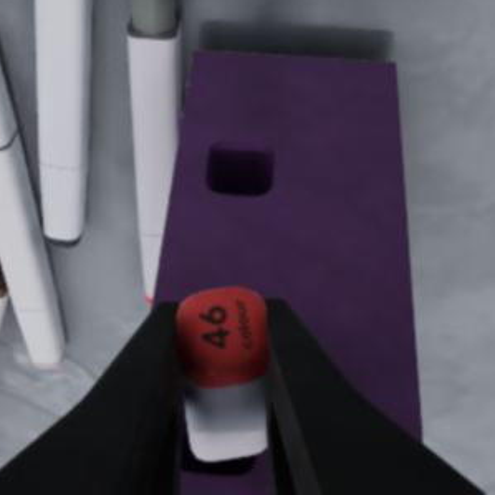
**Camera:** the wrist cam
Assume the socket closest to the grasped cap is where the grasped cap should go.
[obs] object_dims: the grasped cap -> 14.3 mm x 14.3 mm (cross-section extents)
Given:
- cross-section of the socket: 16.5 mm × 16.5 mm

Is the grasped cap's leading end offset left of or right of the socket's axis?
right

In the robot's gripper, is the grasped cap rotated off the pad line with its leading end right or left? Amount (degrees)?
0°

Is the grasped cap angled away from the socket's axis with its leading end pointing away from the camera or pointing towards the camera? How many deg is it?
away, 1°

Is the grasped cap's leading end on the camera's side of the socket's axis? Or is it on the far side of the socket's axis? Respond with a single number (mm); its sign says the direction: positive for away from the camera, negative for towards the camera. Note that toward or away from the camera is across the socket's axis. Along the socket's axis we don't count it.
-2

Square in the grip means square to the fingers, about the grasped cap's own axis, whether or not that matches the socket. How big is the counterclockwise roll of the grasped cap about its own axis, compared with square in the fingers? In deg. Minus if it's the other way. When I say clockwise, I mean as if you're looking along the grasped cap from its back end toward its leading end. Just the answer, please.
7

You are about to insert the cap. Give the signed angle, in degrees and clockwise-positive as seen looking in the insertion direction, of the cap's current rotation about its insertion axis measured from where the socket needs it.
-13°

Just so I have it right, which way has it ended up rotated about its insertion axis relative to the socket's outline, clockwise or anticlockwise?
Anticlockwise
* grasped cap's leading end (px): (227, 417)
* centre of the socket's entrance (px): (215, 430)
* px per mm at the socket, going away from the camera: 5.2
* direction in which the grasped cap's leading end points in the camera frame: [0.00, 0.60, 0.80]
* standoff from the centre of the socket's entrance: 14 mm
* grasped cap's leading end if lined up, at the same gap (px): (214, 404)
